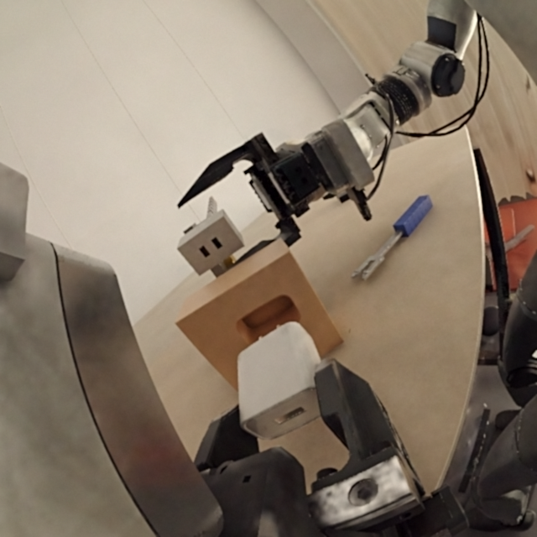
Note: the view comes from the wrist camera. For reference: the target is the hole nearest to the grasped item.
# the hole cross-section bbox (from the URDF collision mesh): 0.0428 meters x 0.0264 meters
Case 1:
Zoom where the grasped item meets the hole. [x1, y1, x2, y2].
[130, 260, 320, 450]
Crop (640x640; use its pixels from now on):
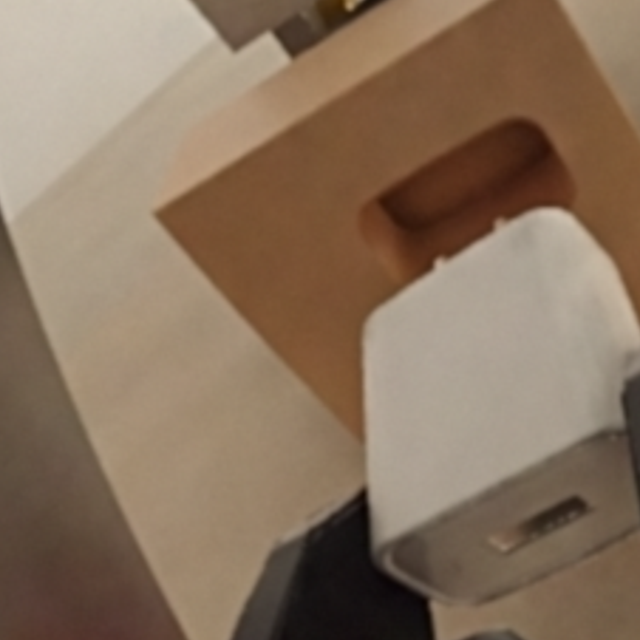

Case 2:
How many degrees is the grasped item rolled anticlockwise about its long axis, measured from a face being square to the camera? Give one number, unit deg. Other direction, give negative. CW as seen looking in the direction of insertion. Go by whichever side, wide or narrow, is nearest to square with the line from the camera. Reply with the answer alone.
27

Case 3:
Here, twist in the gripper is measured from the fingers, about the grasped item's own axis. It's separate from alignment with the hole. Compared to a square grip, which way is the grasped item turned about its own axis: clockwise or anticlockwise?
anticlockwise

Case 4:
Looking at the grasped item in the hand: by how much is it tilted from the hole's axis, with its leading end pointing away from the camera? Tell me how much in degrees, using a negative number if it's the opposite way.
-6

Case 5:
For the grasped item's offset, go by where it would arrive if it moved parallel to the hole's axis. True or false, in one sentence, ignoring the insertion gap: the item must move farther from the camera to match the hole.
True, it must move farther from the camera.

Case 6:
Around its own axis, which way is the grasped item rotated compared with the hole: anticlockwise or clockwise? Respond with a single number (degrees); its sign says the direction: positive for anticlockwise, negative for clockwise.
5
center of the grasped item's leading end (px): (477, 245)
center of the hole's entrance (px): (467, 208)
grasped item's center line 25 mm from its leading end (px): (497, 342)
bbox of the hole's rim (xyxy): [341, 102, 590, 303]
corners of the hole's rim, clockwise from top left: (341, 213), (525, 102), (590, 201), (414, 303)
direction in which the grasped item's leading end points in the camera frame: [-0.11, -0.39, 0.91]
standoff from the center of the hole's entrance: 23 mm
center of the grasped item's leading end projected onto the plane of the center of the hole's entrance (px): (464, 185)
